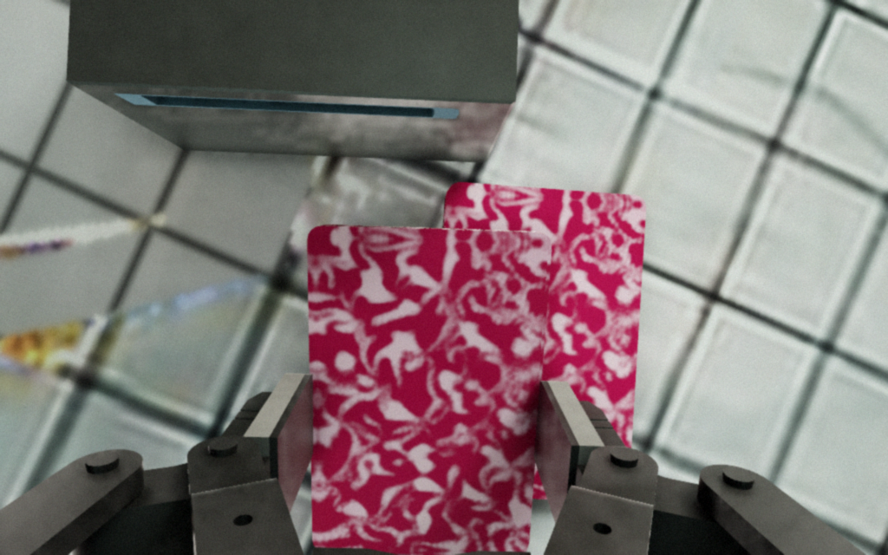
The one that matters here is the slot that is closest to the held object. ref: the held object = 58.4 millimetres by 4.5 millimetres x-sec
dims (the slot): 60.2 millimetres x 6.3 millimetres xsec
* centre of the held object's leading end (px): [431, 226]
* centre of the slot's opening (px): [292, 106]
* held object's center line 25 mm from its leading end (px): [428, 326]
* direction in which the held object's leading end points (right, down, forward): [0.04, -0.98, -0.22]
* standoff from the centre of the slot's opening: 23 mm
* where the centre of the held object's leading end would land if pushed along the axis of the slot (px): [434, 133]
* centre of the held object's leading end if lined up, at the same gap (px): [287, 213]

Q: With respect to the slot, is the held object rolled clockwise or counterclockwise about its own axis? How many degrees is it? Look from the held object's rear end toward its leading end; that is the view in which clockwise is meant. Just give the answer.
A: 0 deg

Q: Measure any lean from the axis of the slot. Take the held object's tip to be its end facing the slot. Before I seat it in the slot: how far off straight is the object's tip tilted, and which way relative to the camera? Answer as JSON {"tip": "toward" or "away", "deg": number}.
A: {"tip": "toward", "deg": 14}

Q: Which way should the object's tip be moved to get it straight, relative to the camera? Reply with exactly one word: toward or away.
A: away

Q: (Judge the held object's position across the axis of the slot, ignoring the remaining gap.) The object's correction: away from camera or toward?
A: Toward the camera.

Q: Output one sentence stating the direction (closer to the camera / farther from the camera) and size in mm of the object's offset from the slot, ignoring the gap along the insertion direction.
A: The object is 14 mm farther from the camera.

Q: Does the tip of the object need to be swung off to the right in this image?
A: Yes.

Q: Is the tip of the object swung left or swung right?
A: It's swung left.
